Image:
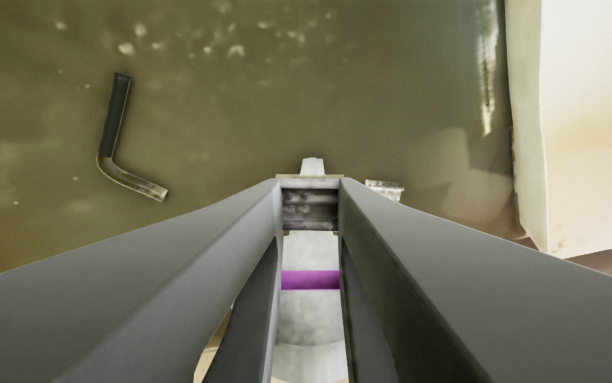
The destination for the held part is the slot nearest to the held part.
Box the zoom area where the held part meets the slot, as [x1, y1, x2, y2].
[200, 140, 400, 340]
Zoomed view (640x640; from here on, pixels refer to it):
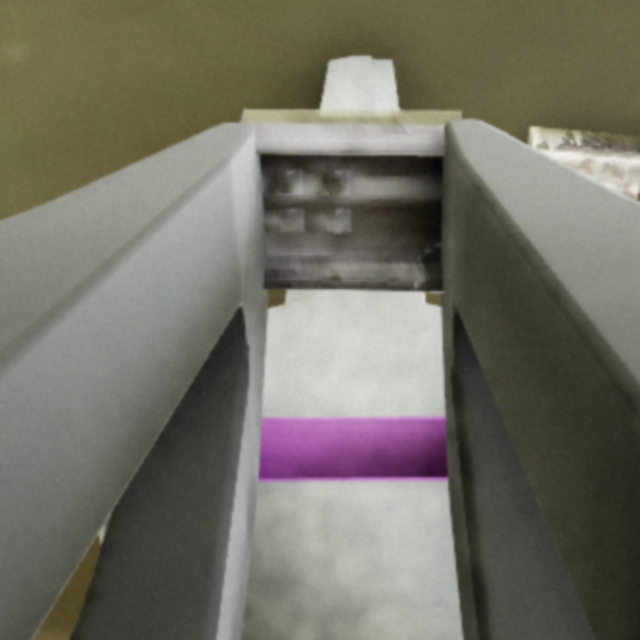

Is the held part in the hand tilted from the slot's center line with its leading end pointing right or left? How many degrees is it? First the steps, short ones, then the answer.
Leading end at (354, 281)
10 mm back along its center line: (351, 163)
If it were straight, that would be at (351, 164)
The difference has a component of 0.3 px right
At about 14.37 px/mm, that's 0.3 / 14.37 = 0.0 mm
Its back end leans asin(0.0 / 10) = 0° that way
So: 0°

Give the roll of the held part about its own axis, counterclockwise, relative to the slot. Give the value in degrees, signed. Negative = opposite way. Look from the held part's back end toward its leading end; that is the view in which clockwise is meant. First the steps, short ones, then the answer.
Across its leading end, its midline runs from (252, 279) to (458, 283)
Matched to the slot, that would run from (251, 282) to (458, 280)
So it's rolled about 3° clockwise
So: -3

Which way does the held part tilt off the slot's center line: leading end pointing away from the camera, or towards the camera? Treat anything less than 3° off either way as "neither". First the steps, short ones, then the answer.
Leading end at (354, 281)
10 mm back along its center line: (351, 163)
If it were straight, that would be at (351, 164)
The difference has a component of 0.8 px away from the camera
At about 7.4 px/mm, that's 0.8 / 7.4 = 0.1 mm
Its back end leans asin(0.1 / 10) = 1° that way, so its leading end points towards the camera
So: neither

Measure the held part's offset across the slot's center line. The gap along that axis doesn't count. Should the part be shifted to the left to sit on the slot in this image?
Yes

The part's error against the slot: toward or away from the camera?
Away

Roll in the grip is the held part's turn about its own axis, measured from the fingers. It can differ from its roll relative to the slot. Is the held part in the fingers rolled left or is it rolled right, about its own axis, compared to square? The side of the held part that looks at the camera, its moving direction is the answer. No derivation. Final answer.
Left
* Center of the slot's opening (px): (351, 448)
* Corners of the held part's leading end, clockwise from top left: (255, 263), (458, 267), (458, 299), (248, 295)
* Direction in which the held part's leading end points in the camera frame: [0.03, 0.86, 0.51]
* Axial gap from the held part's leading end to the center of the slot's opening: 14.3 mm
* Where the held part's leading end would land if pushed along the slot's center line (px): (359, 427)
